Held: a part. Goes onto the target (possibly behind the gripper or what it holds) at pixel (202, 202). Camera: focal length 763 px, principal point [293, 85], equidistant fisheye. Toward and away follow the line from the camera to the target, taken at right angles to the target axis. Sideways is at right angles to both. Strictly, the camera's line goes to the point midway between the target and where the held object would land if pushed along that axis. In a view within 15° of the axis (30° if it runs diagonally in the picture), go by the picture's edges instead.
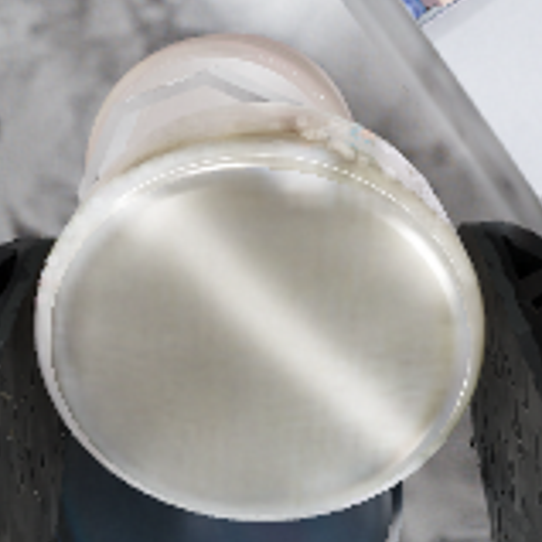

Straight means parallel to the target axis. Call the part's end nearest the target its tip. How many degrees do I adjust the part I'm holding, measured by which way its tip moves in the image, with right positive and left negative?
7°
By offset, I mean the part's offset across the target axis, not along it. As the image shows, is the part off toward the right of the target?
Yes
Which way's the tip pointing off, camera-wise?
Toward the camera.
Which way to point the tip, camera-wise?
Away from the camera.
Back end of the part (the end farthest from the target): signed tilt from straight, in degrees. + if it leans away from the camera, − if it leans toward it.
5°
